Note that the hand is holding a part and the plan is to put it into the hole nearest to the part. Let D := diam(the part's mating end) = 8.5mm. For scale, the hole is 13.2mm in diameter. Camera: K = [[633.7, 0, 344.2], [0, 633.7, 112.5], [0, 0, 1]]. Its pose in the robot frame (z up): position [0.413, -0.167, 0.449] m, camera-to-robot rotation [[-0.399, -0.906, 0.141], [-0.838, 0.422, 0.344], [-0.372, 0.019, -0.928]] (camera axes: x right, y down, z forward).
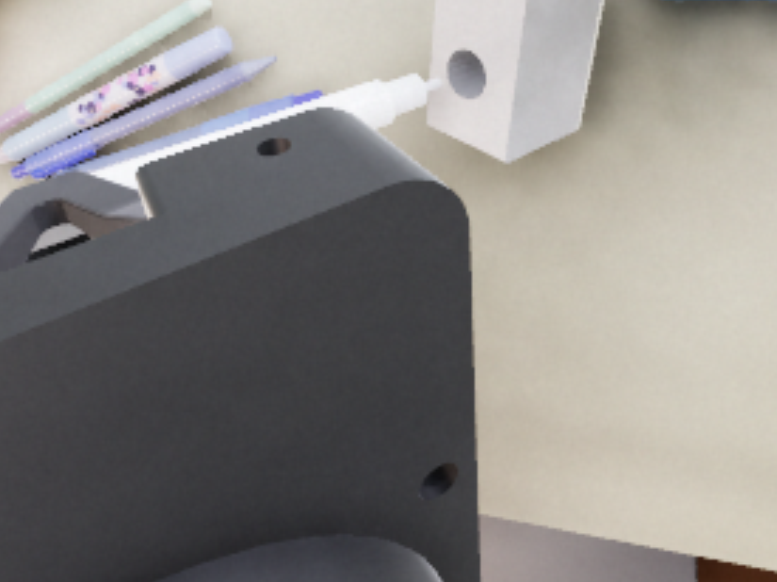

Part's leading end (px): (441, 81)
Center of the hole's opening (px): (465, 74)
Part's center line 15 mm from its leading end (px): (392, 98)
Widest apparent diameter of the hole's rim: 52 px
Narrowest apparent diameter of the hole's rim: 38 px
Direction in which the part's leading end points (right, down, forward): [0.88, -0.30, 0.35]
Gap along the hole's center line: 0.2 cm
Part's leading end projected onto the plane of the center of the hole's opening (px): (446, 80)
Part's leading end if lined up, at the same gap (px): (460, 76)
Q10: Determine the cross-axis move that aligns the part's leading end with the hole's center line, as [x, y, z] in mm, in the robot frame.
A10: [-1.5, -6.0, 4.1]
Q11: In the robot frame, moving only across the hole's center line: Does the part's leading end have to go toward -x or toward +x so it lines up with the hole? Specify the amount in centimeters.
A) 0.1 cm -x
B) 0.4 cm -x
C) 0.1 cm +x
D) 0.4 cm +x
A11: A
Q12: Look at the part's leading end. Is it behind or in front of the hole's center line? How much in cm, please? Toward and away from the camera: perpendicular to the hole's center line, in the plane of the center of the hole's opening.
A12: 0.7 cm behind
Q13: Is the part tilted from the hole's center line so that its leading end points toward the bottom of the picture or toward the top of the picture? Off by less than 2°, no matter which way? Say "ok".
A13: ok
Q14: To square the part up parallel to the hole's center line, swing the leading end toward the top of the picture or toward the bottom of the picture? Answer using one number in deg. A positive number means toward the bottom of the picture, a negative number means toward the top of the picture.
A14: 1
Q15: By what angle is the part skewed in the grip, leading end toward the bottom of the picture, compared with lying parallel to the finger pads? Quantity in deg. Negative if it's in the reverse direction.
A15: 0
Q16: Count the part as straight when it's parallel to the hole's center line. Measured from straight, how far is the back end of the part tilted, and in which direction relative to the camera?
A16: 14°, away from the camera
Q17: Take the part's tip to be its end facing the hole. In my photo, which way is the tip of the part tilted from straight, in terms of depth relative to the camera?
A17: Toward the camera
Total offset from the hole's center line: 0.7 cm
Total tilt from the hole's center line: 14°
